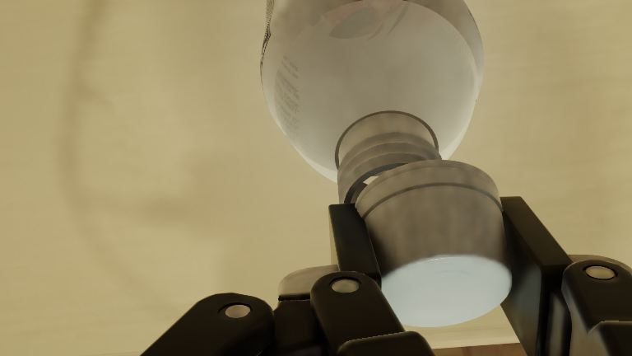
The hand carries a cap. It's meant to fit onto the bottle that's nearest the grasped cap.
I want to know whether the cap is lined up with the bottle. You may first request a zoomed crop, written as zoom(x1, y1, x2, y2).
zoom(330, 80, 600, 350)
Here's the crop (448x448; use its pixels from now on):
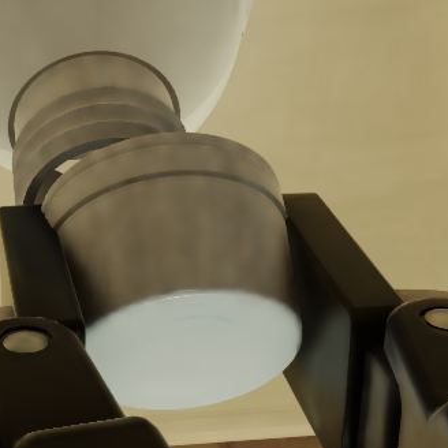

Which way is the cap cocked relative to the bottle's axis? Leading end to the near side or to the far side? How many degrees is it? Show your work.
Leading end at (158, 208)
20 mm back along its center line: (181, 334)
If it were straight, that would be at (182, 311)
The difference has a component of 25.9 px to the far side
At about 5.62 px/mm, that's 25.9 / 5.62 = 4.6 mm
Its tail end leans asin(4.6 / 20) = 13° that way, so its leading end points to the near side
Final answer: 13° to the near side

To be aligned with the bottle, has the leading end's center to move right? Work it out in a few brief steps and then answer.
Leading end at (158, 208), bottle at (109, 209)
Gap along the axis ≈ 5.1 mm
Pushed straight on, it lands at (153, 185)
Its miss has a component of 47.3 px right
Scale that way ≈ 7.12 px/mm
Offset = 47.3 / 7.12 = 6.6 mm
Final answer: no

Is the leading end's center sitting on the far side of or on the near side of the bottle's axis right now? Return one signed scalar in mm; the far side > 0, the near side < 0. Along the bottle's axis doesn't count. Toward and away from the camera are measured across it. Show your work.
Leading end at (158, 208), bottle at (109, 209)
Gap along the axis ≈ 5.1 mm
Pushed straight on, it lands at (153, 185)
Its miss has a component of 14.1 px to the near side
Scale that way ≈ 5.44 px/mm
Offset = 14.1 / 5.44 = 2.6 mm
Final answer: -2.6

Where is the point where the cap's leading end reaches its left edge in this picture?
(41, 229)

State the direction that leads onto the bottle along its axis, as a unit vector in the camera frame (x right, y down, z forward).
[-0.03, -0.60, 0.80]

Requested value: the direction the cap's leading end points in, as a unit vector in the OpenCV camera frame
[-0.05, -0.77, 0.63]

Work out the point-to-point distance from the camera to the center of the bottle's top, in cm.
17.2 cm

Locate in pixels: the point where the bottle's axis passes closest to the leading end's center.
(114, 232)
